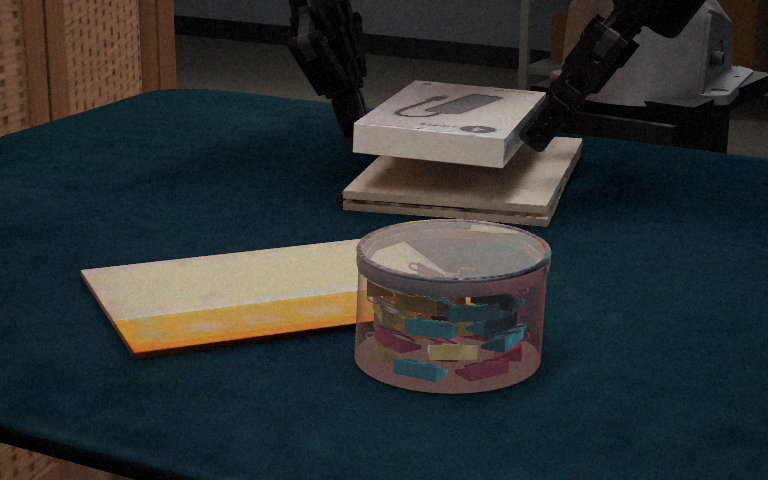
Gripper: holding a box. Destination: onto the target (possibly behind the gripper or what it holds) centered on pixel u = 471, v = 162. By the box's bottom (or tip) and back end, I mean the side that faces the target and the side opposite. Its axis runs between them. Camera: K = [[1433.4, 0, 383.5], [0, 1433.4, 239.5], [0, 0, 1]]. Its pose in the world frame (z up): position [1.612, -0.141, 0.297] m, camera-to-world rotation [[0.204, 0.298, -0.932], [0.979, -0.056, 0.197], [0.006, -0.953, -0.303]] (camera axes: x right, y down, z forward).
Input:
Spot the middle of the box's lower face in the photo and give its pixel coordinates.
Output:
(455, 133)
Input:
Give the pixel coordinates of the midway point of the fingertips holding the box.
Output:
(536, 137)
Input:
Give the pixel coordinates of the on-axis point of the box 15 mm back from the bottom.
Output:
(456, 114)
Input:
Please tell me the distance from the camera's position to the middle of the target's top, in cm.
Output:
112.4 cm
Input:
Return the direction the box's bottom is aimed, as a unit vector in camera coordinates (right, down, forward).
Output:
[-0.05, 0.96, 0.29]
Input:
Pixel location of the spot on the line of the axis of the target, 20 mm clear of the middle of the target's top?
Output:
(472, 137)
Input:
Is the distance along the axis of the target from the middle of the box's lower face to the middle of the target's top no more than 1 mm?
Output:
No
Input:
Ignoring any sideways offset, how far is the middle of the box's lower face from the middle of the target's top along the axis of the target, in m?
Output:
0.0249 m
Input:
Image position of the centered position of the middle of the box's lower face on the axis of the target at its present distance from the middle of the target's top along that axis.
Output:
(472, 131)
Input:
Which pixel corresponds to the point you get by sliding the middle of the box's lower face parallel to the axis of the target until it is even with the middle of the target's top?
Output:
(454, 164)
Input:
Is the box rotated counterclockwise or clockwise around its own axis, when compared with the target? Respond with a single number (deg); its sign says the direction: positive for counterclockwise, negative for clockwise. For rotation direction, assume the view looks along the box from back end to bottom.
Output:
0
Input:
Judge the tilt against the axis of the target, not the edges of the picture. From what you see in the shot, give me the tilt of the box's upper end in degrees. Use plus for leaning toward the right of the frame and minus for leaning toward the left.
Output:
2°
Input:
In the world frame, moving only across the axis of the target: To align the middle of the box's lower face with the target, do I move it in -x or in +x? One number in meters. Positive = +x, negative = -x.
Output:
-0.0051
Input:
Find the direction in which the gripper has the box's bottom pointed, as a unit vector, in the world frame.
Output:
[0.01, -0.04, -1.00]
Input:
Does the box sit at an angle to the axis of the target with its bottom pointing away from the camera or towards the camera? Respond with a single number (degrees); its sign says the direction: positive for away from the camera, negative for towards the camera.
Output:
-1
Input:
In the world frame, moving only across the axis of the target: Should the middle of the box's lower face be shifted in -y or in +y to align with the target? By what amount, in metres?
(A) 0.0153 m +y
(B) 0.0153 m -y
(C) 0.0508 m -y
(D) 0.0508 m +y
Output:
A
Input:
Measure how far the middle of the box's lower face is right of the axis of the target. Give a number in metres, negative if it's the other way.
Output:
-0.0134
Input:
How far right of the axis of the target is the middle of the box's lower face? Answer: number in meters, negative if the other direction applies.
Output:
-0.0134
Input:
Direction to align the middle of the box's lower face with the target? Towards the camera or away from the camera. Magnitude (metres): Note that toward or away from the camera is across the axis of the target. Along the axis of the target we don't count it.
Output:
Hard to tell from this view: somewhere between 0.0030 m away and 0.0170 m away. A closer look or another angle would help.
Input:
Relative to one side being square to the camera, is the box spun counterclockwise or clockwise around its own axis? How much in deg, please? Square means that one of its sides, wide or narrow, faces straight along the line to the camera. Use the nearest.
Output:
11° clockwise
